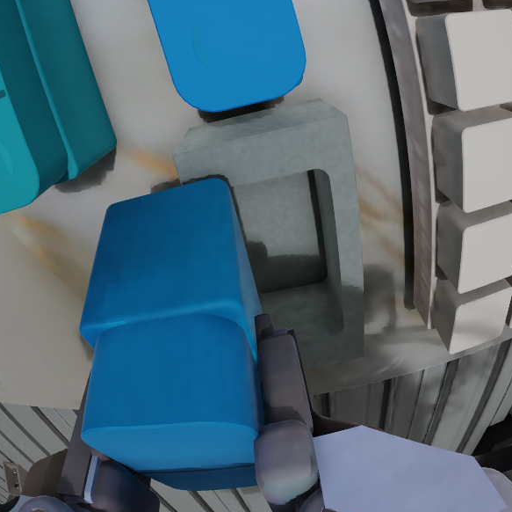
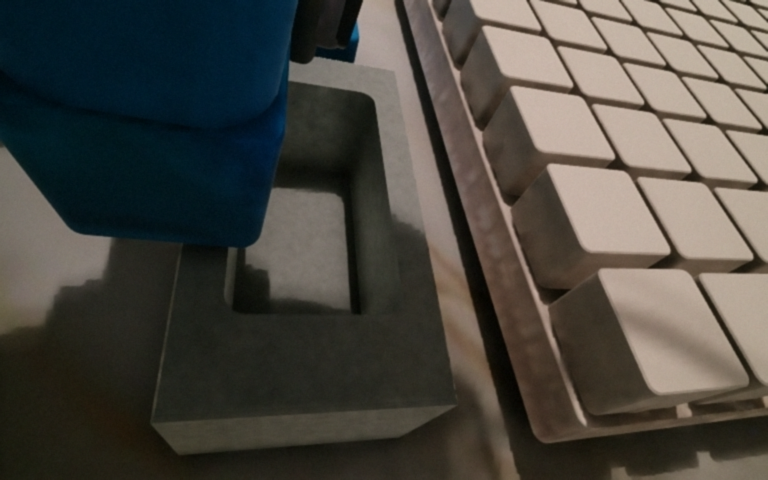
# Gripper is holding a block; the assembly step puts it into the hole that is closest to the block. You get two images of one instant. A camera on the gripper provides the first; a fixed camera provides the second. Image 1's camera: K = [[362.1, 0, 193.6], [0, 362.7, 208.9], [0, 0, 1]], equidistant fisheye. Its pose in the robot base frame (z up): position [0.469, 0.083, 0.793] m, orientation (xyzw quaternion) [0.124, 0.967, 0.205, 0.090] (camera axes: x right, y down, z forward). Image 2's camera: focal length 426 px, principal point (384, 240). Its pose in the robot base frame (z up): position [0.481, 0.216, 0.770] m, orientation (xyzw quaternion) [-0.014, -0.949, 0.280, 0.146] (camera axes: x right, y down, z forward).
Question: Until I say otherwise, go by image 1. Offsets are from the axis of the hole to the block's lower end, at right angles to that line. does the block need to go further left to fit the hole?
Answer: no
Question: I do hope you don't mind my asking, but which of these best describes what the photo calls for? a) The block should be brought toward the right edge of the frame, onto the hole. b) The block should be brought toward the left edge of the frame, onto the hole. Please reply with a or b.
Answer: a
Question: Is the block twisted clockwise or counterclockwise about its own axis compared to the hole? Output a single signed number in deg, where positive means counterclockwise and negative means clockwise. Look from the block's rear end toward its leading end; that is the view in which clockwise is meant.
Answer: -1
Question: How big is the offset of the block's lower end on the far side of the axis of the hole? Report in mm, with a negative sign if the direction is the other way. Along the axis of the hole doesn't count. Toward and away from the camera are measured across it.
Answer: -5
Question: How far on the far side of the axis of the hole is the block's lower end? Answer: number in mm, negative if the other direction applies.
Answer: -5
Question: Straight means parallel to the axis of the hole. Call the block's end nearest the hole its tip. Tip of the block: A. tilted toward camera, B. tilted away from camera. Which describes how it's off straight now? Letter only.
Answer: A
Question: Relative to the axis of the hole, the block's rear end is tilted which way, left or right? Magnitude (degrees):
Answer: 7 degrees right
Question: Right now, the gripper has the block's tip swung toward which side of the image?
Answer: Left
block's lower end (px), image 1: (196, 276)
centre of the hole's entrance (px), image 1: (288, 272)
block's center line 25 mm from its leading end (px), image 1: (198, 348)
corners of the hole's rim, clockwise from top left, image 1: (212, 191), (327, 166), (344, 333), (255, 349)
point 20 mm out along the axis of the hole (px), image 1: (295, 312)
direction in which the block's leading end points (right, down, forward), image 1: [-0.01, -0.60, 0.80]
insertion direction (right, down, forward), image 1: [0.12, -0.42, 0.90]
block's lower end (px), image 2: (189, 94)
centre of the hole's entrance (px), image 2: (315, 178)
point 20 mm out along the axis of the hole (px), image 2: (329, 110)
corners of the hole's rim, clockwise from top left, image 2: (245, 73), (373, 94), (405, 314), (221, 313)
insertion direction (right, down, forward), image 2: [-0.27, 0.53, 0.80]
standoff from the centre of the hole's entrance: 10 mm
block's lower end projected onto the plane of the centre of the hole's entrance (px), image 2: (193, 128)
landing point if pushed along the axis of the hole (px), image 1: (200, 259)
